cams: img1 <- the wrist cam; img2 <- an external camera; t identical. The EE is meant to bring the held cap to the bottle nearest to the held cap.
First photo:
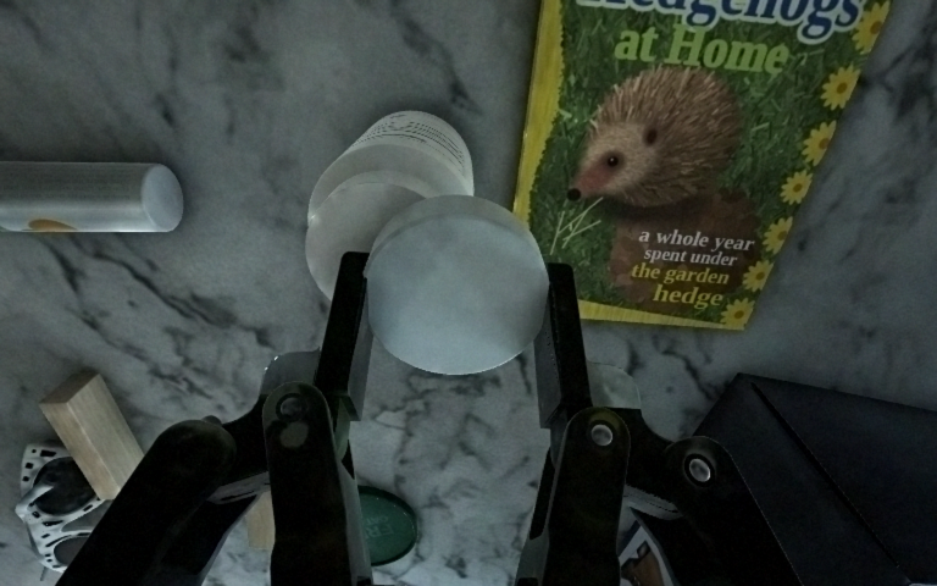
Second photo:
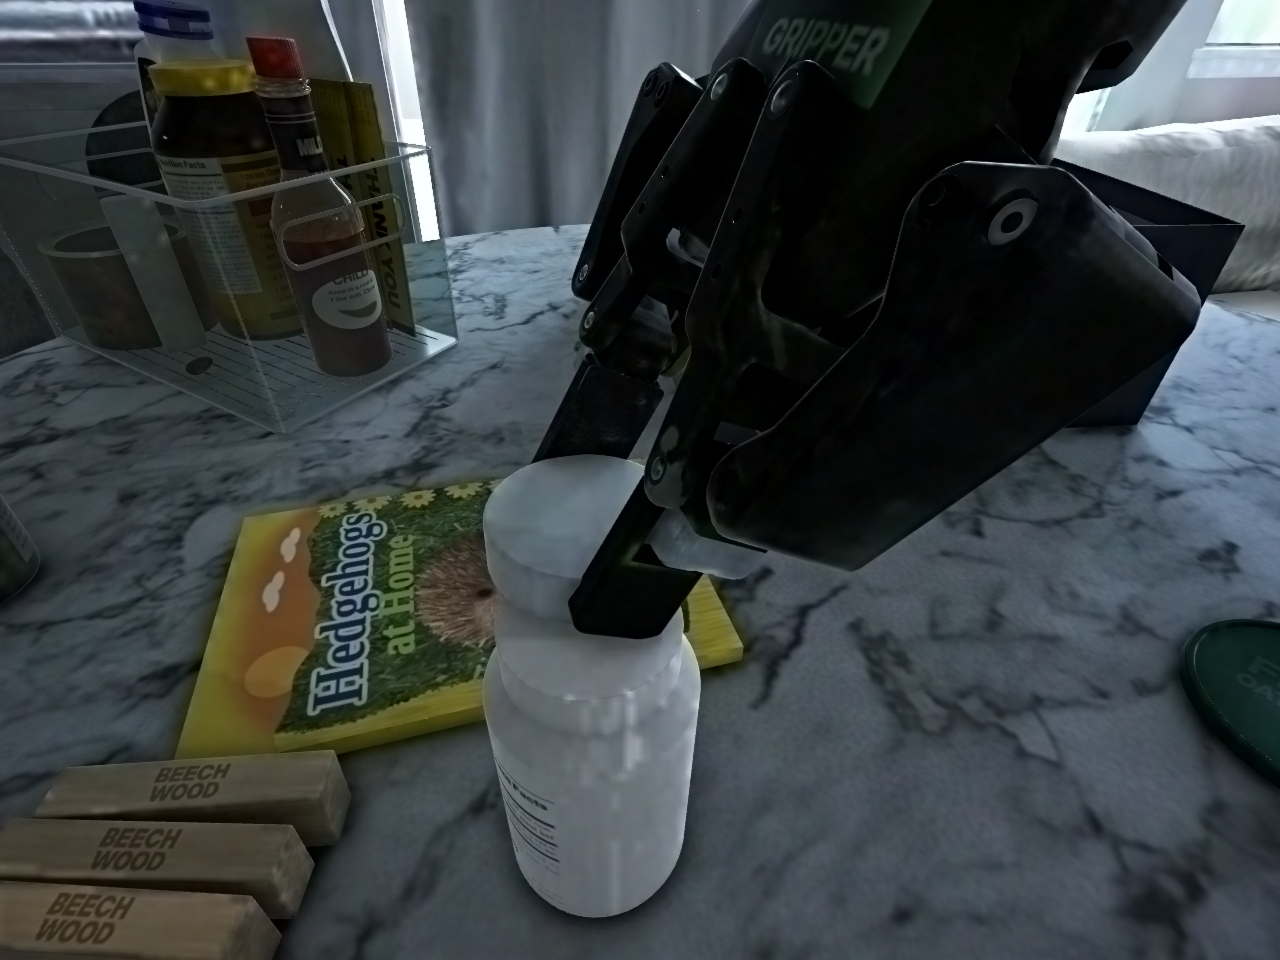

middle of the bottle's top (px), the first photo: (383, 258)
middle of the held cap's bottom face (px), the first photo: (456, 278)
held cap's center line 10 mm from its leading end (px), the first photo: (455, 297)
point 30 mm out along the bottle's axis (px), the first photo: (361, 318)
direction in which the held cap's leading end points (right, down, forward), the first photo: [-0.01, -0.52, 0.85]
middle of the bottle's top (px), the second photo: (589, 618)
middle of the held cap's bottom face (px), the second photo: (586, 551)
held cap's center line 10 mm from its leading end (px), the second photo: (586, 519)
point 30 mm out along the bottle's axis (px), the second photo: (585, 513)
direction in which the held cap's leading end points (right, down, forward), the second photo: [-0.06, 0.81, 0.58]
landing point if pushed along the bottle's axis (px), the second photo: (586, 555)
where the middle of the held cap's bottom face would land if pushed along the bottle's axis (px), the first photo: (456, 275)
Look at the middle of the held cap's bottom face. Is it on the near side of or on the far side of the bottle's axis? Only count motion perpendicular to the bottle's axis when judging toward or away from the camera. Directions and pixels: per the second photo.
far side
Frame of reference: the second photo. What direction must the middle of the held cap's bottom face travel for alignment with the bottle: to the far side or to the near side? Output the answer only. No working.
near side
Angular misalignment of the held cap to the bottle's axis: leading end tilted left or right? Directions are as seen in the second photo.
left
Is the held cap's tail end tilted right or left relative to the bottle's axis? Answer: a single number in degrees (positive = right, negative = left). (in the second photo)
2.5
